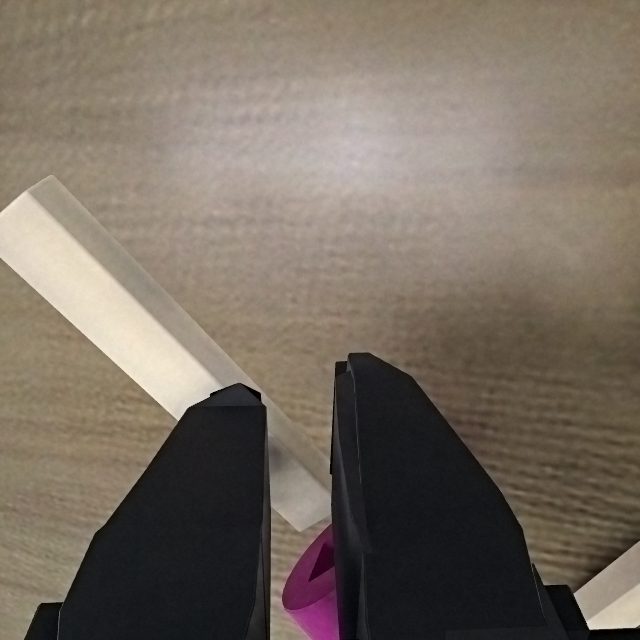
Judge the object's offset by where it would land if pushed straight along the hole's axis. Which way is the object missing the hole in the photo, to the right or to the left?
It's missing it to the right.
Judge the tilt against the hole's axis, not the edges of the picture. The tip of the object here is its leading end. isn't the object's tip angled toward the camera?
no
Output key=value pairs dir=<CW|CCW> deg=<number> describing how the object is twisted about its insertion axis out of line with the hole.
dir=CCW deg=6
